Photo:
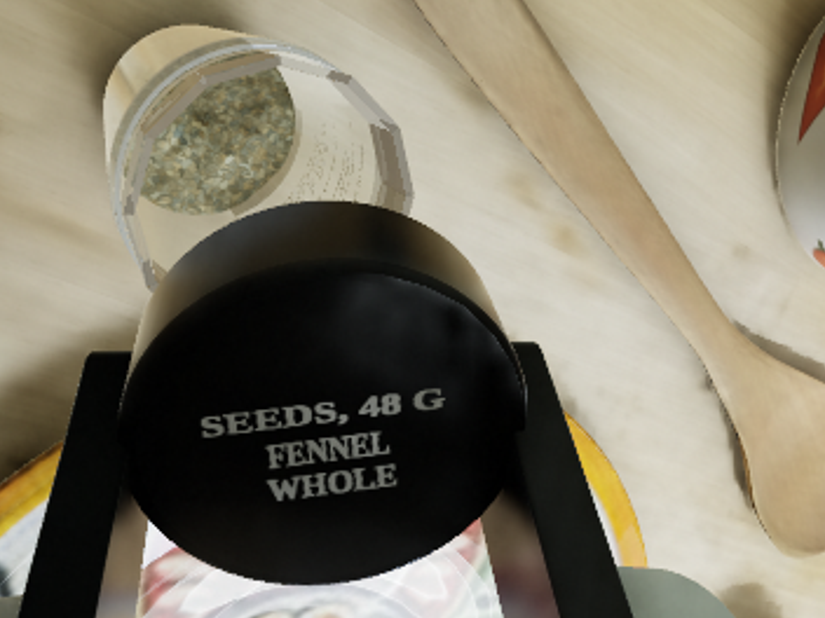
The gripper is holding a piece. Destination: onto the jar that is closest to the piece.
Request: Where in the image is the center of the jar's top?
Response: (278, 204)

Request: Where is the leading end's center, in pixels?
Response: (320, 362)

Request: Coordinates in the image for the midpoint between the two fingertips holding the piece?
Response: (317, 374)

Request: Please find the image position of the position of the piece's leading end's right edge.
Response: (496, 361)

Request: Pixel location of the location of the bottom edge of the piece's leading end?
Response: (318, 499)

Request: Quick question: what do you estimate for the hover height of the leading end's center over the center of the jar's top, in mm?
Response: 11

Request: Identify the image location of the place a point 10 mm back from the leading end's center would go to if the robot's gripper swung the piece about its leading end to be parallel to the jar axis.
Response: (345, 402)

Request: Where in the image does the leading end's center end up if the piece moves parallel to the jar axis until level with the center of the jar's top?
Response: (297, 326)

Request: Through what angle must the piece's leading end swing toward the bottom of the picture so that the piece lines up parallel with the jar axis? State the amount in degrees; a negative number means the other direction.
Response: 11

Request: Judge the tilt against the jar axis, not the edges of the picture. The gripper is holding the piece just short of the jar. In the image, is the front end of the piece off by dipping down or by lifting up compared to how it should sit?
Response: up

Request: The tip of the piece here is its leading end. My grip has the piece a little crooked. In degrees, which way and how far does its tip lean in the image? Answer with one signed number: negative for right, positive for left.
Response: -13°

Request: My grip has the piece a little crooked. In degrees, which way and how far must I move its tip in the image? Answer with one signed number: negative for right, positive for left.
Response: 13°

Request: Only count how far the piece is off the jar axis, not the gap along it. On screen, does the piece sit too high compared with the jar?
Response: No

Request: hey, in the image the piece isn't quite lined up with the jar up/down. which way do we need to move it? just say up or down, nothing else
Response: up
